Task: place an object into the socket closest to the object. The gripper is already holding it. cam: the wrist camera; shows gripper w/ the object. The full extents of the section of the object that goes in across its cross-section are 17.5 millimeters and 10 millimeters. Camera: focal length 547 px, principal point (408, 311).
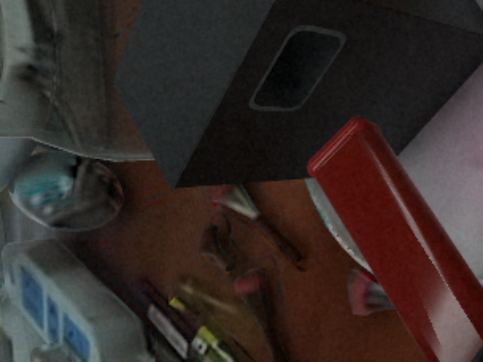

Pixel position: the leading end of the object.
(339, 142)
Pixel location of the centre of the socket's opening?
(296, 72)
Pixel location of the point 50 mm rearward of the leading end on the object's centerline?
(459, 331)
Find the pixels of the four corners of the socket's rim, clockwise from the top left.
(295, 28), (345, 38), (298, 108), (249, 105)
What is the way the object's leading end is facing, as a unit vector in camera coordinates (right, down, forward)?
[-0.52, -0.83, 0.20]
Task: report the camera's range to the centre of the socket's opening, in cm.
13.7 cm
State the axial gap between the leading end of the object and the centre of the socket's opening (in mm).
19.1 mm
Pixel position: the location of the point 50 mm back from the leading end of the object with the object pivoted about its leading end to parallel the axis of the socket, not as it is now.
(455, 334)
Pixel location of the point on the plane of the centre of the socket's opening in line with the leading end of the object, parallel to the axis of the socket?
(298, 75)
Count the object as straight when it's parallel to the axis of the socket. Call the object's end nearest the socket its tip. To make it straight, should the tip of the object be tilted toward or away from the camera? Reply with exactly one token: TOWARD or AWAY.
TOWARD
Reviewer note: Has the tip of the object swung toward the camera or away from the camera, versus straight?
The tip has swung 3° away from the camera.
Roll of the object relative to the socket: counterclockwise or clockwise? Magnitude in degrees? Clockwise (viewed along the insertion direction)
clockwise, 16°
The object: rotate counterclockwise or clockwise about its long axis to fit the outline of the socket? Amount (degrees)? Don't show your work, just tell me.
counterclockwise, 16°
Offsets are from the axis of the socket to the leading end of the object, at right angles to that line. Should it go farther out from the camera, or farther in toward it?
Farther in toward the camera, 1.1 mm.
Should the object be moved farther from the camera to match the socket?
No
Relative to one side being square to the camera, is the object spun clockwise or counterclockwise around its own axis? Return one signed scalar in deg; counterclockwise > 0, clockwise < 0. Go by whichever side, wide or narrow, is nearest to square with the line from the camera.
21
